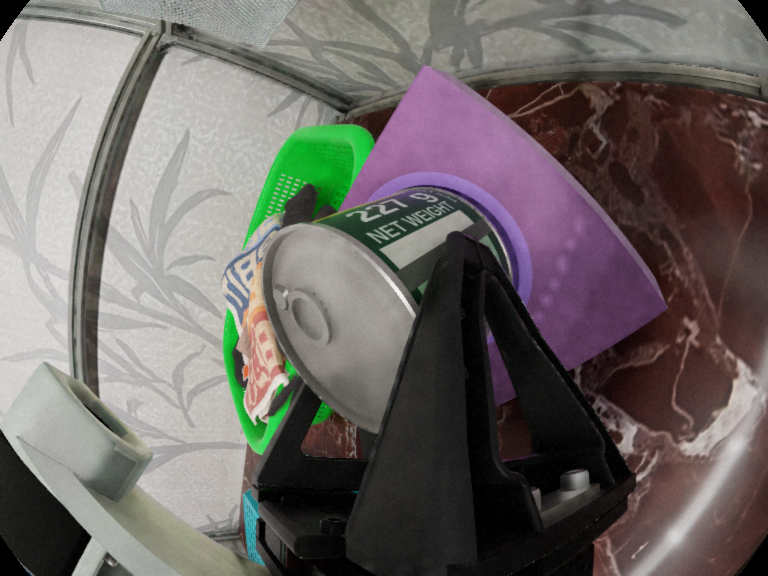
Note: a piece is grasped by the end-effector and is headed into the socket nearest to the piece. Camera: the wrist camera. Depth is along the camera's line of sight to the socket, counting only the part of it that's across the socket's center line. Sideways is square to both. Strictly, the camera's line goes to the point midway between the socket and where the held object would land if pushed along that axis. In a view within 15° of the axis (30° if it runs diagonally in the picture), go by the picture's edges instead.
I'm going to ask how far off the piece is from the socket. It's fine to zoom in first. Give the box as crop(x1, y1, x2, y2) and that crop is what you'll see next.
crop(210, 70, 600, 460)
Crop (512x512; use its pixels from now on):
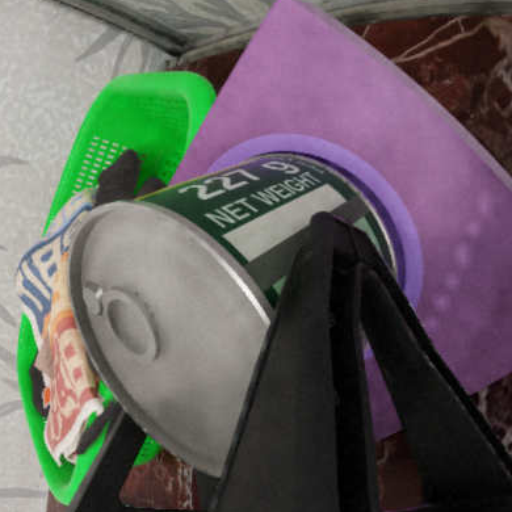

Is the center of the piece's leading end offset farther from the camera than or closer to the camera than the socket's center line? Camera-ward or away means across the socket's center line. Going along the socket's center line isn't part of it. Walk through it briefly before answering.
Leading end at (289, 265), socket at (293, 262)
Gap along the axis ≈ 8.7 mm
Pushed straight in, it lands at (299, 255)
Its miss has a component of 9.7 px closer to the camera
Scale that way ≈ 2.36 px/mm
Offset = 9.7 / 2.36 = 4.1 mm
Final answer: Closer

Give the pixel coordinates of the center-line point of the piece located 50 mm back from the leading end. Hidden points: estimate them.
(186, 340)

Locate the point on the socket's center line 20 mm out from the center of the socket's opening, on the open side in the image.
(268, 289)

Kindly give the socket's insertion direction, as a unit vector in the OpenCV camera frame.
[0.52, -0.46, 0.72]

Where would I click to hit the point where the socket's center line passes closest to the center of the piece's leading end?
(283, 273)

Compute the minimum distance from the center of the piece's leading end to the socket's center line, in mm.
4.1 mm
